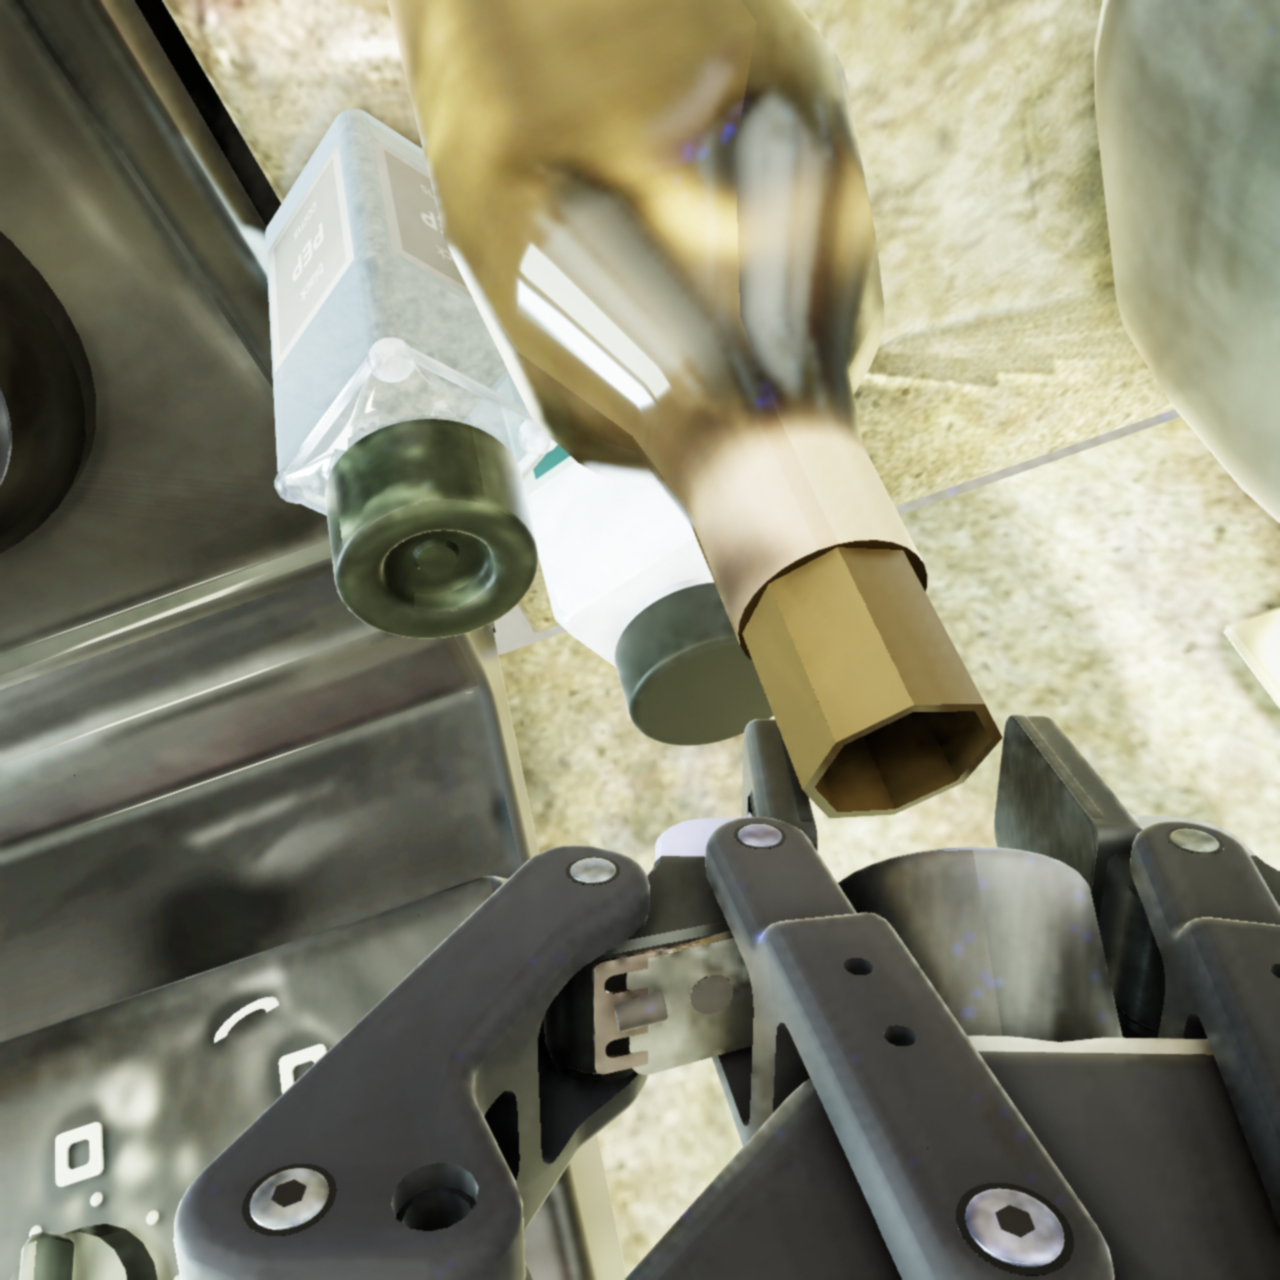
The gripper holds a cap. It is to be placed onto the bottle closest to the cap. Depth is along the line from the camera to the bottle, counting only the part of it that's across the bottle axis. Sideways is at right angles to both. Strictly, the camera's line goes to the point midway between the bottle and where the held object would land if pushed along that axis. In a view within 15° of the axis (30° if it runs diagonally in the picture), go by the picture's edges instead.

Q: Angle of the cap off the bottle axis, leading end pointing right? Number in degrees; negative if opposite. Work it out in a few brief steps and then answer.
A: Leading end at (951, 894)
10 mm back along its center line: (963, 977)
If it were straight, that would be at (987, 972)
The difference has a component of 23.5 px left
At about 8.85 px/mm, that's 23.5 / 8.85 = 2.7 mm
Its back end leans asin(2.7 / 10) = 16° that way, so its leading end points right
So: 16
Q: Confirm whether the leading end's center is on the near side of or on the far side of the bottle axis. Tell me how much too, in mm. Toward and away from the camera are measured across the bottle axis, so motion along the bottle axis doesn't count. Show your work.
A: Leading end at (951, 894), bottle at (903, 763)
Gap along the axis ≈ 14.7 mm
Pushed straight on, it lands at (905, 791)
Its miss has a component of 25.8 px to the far side
Scale that way ≈ 3.62 px/mm
Offset = 25.8 / 3.62 = 7.1 mm
So: 7.1 mm to the far side
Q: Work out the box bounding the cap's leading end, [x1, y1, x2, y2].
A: [822, 841, 1088, 938]
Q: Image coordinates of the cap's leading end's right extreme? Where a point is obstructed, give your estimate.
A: (1087, 877)
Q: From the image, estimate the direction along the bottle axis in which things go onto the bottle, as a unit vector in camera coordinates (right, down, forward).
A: [-0.24, -0.76, 0.61]
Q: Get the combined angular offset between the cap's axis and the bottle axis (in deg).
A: 15
